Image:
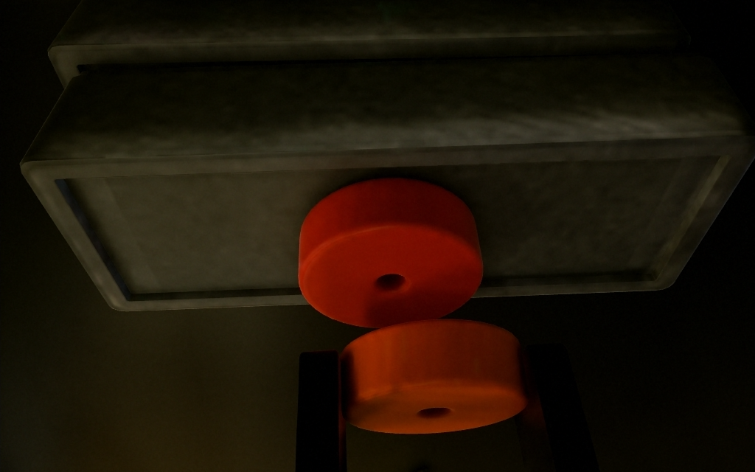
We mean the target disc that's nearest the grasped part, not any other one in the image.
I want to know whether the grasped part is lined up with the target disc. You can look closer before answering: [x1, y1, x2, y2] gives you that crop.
[280, 112, 640, 472]
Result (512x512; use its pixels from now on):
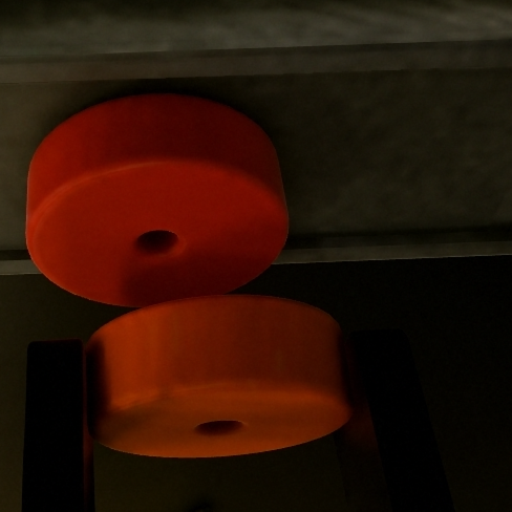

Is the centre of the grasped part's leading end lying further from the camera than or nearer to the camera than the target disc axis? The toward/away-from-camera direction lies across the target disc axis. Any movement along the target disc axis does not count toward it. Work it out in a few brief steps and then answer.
Leading end at (211, 341), target disc at (158, 246)
Gap along the axis ≈ 8.0 mm
Pushed straight on, it lands at (207, 289)
Its miss has a component of 46.1 px further from the camera
Scale that way ≈ 3.96 px/mm
Offset = 46.1 / 3.96 = 11.6 mm
Answer: Further

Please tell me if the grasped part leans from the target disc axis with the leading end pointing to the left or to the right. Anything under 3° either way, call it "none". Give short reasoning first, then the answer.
Leading end at (211, 341)
10 mm back along its center line: (218, 416)
If it were straight, that would be at (218, 412)
The difference has a component of 0.4 px to the right
At about 7.89 px/mm, that's 0.4 / 7.89 = 0.1 mm
Its back end leans asin(0.1 / 10) = 1° that way, so its leading end points to the left
Answer: none

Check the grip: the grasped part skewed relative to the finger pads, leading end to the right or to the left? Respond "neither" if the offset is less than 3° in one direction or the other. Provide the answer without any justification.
neither

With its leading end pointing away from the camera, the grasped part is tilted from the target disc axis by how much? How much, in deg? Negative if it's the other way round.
-8

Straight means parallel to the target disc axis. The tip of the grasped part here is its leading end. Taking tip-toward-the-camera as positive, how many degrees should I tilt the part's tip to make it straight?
-8 degrees
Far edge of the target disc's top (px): (165, 311)
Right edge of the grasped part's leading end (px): (340, 332)
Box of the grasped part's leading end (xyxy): [84, 291, 339, 380]
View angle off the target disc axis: 57°
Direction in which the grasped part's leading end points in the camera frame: [-0.05, -0.86, 0.50]
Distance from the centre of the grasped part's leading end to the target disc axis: 13.1 mm
